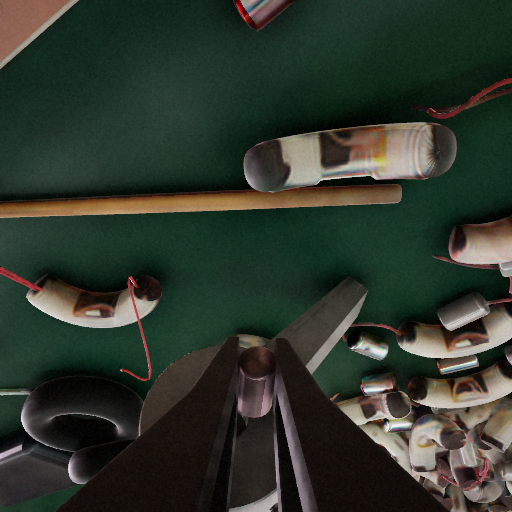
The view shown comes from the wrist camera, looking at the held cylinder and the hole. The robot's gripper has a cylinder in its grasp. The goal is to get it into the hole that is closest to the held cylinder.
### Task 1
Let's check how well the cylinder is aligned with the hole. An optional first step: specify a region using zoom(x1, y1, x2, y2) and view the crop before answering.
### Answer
zoom(120, 290, 310, 480)
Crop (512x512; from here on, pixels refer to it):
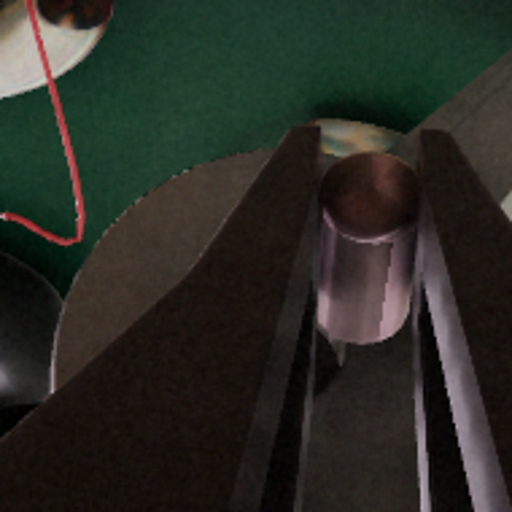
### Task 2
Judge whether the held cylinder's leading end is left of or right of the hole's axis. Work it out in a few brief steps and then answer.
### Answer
Leading end at [359, 302], hole at [280, 339]
Gap along the axis ≈ 12.7 mm
Pushed straight in, it lands at [352, 350]
Its miss has a component of 72.9 px right
Scale that way ≈ 8.47 px/mm
Offset = 72.9 / 8.47 = 8.6 mm
=> right
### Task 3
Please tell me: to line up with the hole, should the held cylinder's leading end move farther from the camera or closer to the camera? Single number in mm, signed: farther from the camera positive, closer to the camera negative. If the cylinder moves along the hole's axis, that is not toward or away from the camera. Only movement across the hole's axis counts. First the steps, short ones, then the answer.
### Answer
Leading end at [359, 302], hole at [280, 339]
Gap along the axis ≈ 12.7 mm
Pushed straight in, it lands at [352, 350]
Its miss has a component of 4.4 px closer to the camera
Scale that way ≈ 8.39 px/mm
Offset = 4.4 / 8.39 = 0.5 mm
=> 0.5
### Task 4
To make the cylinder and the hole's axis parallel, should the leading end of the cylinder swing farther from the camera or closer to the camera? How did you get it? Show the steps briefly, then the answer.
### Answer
If it were straight, the cylinder would be seen about 25° from end-on
It's seen about 35° from end-on
Its tail end leans 35 - 25 = 10° farther from the camera, so its leading end points closer to the camera
=> farther
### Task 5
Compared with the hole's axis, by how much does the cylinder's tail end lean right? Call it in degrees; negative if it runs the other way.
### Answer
0
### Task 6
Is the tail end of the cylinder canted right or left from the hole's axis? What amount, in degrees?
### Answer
0°
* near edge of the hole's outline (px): [272, 408]
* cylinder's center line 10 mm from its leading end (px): [366, 244]
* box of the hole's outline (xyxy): [213, 277, 345, 406]
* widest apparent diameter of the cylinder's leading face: 99 px
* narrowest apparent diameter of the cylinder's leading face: 85 px
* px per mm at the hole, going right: 8.5
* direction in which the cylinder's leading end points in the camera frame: [-0.08, 0.81, 0.58]
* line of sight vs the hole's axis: 23°
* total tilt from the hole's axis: 10°
